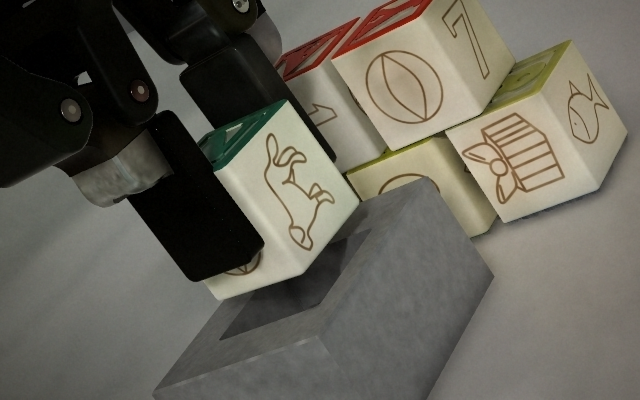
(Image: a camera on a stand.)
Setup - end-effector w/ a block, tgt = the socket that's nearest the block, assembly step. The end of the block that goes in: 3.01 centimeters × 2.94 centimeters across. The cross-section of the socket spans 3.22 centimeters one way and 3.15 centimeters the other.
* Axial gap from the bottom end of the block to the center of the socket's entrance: 5.3 mm

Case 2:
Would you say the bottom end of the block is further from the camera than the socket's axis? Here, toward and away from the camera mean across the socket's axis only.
Yes

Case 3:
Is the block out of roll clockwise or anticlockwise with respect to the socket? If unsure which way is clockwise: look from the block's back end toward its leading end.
Clockwise
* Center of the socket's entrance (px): (295, 284)
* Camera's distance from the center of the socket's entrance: 34.8 cm

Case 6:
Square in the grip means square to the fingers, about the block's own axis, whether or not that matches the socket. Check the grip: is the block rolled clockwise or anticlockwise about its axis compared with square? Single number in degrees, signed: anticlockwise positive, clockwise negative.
-0.1
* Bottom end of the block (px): (290, 252)
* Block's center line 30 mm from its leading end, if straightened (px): (217, 149)
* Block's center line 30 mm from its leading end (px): (217, 150)
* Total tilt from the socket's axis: 0.3°
